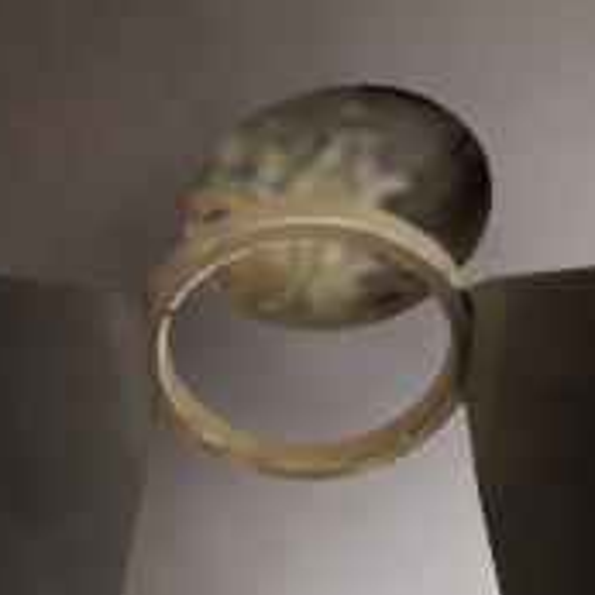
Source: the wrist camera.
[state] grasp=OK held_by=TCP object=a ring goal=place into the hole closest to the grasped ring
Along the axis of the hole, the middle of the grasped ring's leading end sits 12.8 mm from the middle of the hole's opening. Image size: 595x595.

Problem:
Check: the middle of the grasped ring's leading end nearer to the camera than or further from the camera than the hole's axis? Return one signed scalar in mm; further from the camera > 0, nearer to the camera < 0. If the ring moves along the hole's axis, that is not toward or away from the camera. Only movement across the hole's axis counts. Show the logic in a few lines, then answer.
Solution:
Leading end at (308, 340), hole at (342, 218)
Gap along the axis ≈ 12.8 mm
Pushed straight in, it lands at (288, 249)
Its miss has a component of 16.9 px further from the camera
Scale that way ≈ 7.77 px/mm
Offset = 16.9 / 7.77 = 2.2 mm
Final answer: +2.2
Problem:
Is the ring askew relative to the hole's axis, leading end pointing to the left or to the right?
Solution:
Right
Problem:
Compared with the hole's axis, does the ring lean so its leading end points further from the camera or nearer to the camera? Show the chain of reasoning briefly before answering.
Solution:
If it were straight, the ring would be seen about 46° from end-on
It's seen about 39° from end-on
Its tail end leans 46 - 39 = 7° nearer to the camera, so its leading end points further from the camera
Final answer: Further
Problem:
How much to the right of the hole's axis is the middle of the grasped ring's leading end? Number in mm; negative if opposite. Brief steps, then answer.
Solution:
Leading end at (308, 340), hole at (342, 218)
Gap along the axis ≈ 12.8 mm
Pushed straight in, it lands at (288, 249)
Its miss has a component of 59.7 px to the left
Scale that way ≈ 10.18 px/mm
Offset = 59.7 / 10.18 = 5.9 mm
Final answer: -5.9
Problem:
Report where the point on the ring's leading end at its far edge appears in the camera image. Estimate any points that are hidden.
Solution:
(337, 456)
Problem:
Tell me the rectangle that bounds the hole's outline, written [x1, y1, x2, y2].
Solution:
[185, 84, 492, 331]
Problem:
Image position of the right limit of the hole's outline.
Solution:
(493, 180)
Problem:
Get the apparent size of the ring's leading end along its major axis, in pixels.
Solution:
337 px
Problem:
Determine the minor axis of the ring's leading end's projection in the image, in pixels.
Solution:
260 px
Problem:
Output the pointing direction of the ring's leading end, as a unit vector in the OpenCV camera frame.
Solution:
[0.01, -0.49, 0.87]
